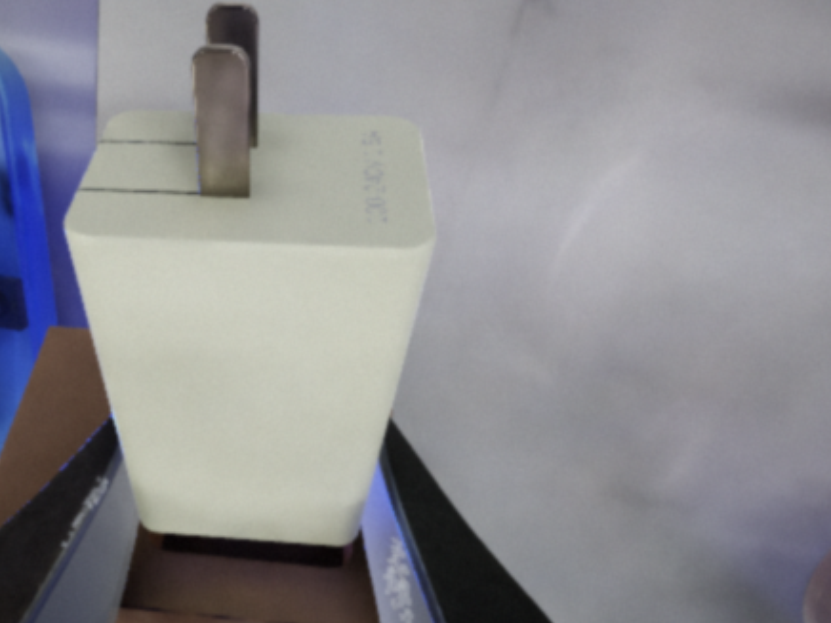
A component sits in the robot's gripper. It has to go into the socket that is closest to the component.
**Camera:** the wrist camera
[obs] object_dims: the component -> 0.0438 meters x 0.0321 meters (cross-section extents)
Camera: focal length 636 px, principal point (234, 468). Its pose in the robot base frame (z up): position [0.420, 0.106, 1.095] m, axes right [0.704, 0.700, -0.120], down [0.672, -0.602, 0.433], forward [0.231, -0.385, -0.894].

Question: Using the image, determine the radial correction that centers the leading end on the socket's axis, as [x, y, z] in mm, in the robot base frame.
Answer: [-0.6, 1.0, -1.8]
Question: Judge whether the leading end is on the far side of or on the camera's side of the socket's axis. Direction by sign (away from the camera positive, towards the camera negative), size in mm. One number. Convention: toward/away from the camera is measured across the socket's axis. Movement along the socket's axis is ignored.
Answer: -2.0
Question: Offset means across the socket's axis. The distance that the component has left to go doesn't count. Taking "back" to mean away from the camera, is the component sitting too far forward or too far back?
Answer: too far forward
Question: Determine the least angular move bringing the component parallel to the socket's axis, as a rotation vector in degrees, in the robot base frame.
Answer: [3, 3, 0]
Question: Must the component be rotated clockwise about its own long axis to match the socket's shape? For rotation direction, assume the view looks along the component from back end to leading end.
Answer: yes
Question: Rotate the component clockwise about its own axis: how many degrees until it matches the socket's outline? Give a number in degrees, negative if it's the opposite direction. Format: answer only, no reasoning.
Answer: 1.5
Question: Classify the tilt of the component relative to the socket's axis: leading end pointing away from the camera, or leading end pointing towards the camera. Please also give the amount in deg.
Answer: 4.6° towards
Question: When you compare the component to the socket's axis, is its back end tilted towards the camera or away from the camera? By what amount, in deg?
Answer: 4.6° away
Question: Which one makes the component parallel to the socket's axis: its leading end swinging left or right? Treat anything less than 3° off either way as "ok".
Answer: ok
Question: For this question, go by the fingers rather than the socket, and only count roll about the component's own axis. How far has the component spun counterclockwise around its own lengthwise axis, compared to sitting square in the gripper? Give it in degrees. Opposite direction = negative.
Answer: -0.9
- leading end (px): (252, 474)
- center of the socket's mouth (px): (254, 493)
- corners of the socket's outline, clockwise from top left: (171, 426), (355, 442), (351, 570), (144, 548)
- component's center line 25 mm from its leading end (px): (253, 391)
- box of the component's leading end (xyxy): [135, 410, 359, 548]
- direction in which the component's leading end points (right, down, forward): [0.02, 0.60, 0.80]
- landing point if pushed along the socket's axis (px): (252, 501)
